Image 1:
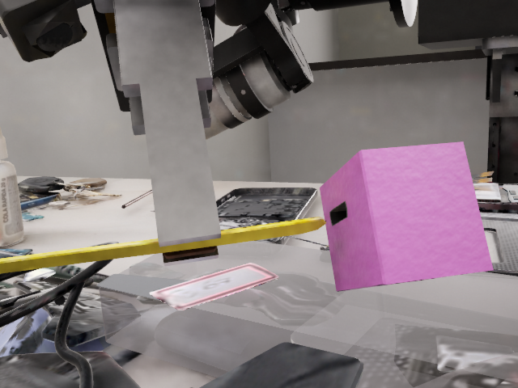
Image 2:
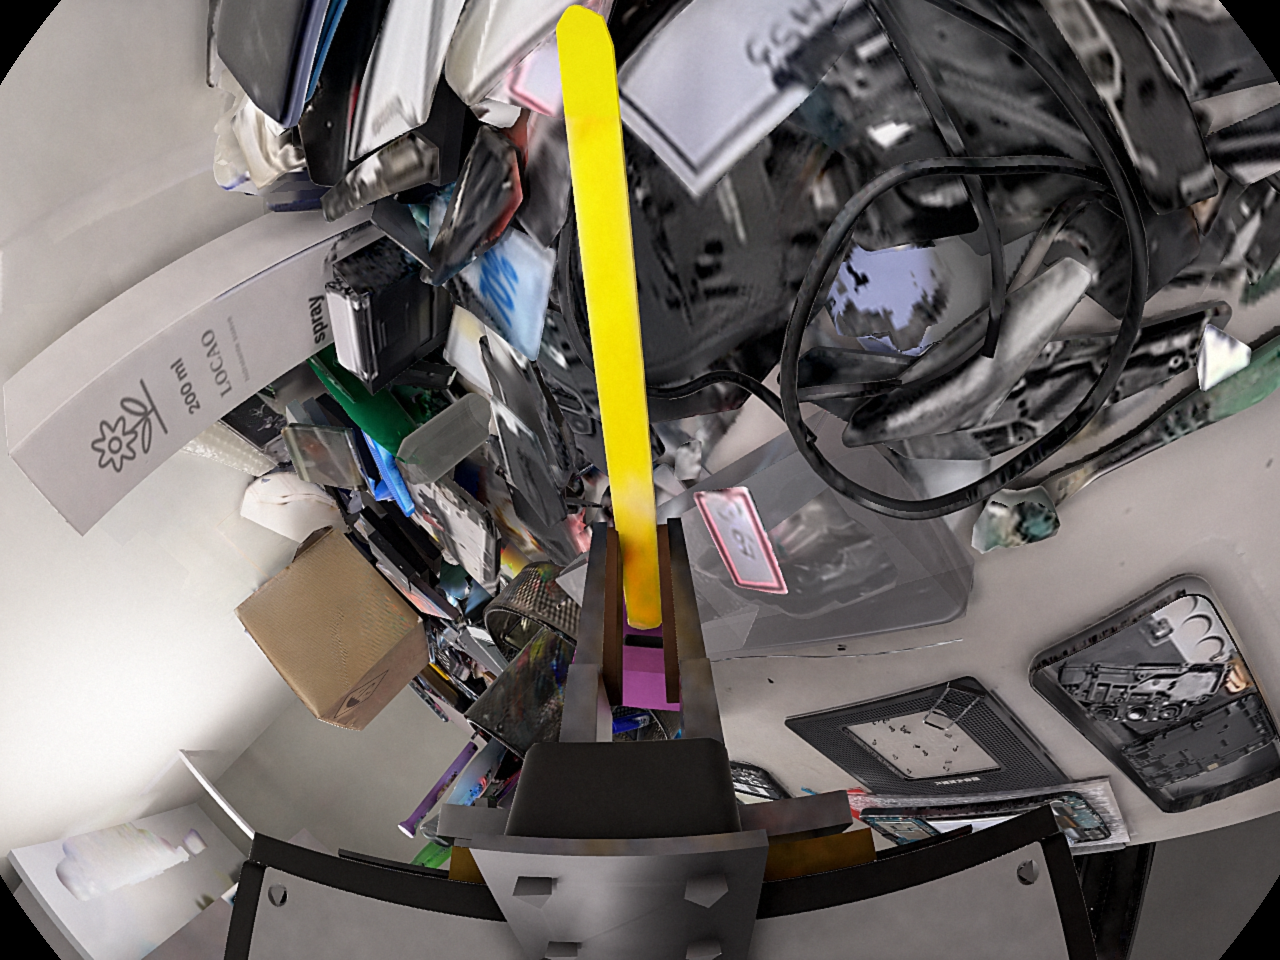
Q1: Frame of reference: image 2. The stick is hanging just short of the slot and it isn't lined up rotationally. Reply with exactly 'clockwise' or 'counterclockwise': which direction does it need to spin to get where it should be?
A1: clockwise
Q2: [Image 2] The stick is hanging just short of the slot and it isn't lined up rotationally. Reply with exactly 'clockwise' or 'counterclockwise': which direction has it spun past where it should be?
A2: counterclockwise
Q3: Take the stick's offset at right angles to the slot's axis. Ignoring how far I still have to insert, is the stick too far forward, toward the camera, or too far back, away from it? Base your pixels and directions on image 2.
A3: It's too far back.
